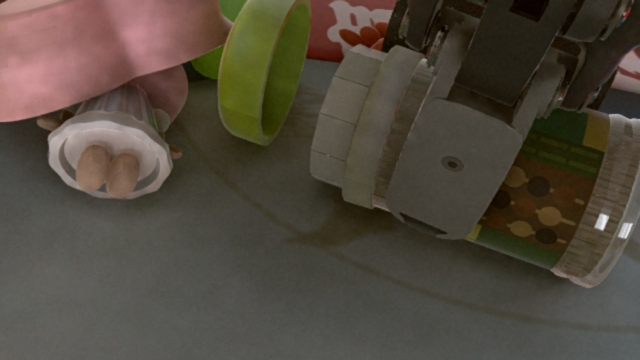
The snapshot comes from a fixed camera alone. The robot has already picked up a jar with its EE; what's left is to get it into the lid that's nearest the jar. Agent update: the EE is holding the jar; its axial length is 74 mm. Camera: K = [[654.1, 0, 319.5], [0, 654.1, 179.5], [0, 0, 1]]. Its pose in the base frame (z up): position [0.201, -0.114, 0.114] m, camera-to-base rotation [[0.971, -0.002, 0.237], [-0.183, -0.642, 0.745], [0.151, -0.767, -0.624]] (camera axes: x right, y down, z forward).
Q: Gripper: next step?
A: Swing the jar's back end 5° away from the viewer, pivoting on its leading end. Move the jar 6.8 mm toward the top of the picture and 6.8 mm away from the viewer. Then guide it straight in.
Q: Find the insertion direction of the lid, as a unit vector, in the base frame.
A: [-0.89, 0.46, 0.00]
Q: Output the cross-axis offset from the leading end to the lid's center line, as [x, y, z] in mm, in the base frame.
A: [4.3, 8.4, 2.2]
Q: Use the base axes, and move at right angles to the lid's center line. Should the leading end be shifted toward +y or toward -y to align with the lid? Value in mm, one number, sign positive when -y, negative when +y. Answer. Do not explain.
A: -8.4
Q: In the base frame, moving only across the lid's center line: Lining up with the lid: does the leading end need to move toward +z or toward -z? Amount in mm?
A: +z, 2.2 mm
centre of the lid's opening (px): (286, 71)
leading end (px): (336, 112)
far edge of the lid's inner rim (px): (299, 76)
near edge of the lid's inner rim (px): (270, 65)
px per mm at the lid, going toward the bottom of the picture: 3.6
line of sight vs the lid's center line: 77°
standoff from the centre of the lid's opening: 17.8 mm
